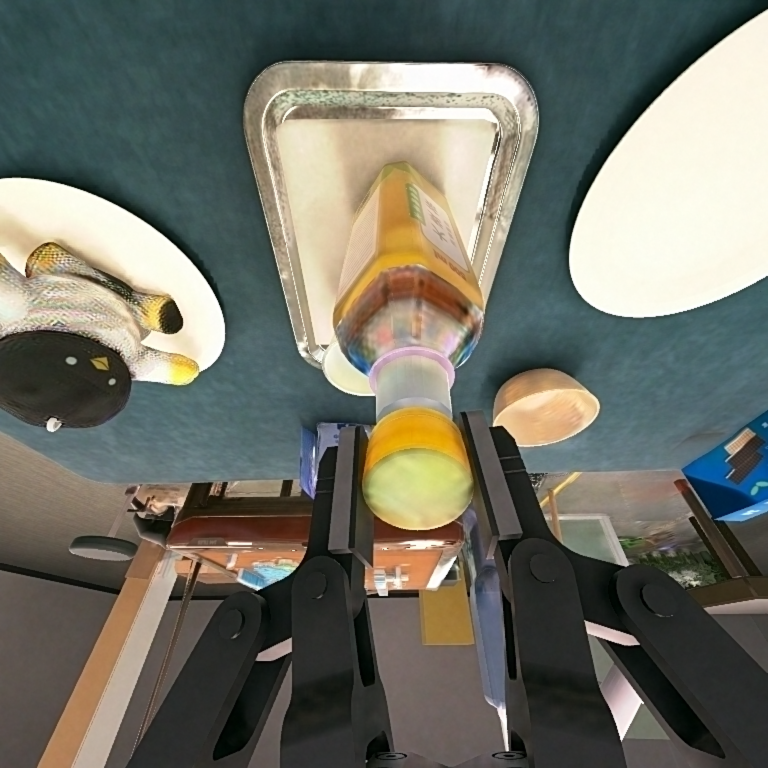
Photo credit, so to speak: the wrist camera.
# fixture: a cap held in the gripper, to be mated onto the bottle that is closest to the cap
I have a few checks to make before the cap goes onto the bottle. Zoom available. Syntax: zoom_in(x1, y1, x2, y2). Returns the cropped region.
zoom_in(330, 350, 500, 520)
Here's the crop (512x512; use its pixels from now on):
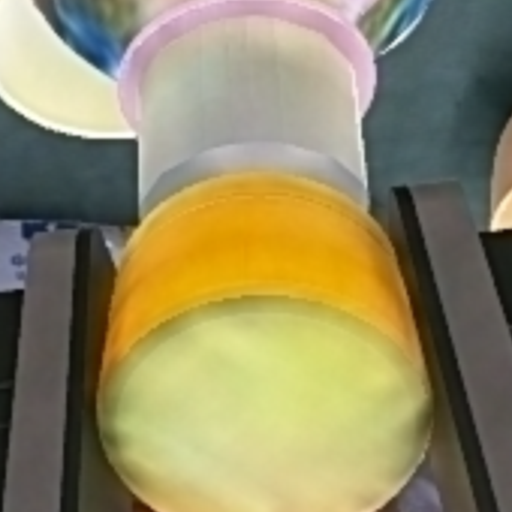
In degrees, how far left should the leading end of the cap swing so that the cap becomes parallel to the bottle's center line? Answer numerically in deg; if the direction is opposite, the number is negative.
0
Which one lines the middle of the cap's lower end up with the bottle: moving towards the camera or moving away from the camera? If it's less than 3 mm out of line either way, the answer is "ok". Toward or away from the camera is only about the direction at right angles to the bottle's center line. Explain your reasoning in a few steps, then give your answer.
Leading end at (257, 294), bottle at (253, 214)
Gap along the axis ≈ 9.4 mm
Pushed straight on, it lands at (251, 224)
Its miss has a component of 10.1 px away from the camera
Scale that way ≈ 4.77 px/mm
Offset = 10.1 / 4.77 = 2.1 mm
=> ok
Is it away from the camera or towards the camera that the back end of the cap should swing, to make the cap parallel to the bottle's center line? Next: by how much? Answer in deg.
23 degrees away
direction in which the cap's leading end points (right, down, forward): [0.05, -0.43, 0.90]
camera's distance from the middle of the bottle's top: 11.0 cm
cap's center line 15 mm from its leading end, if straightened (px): (267, 423)
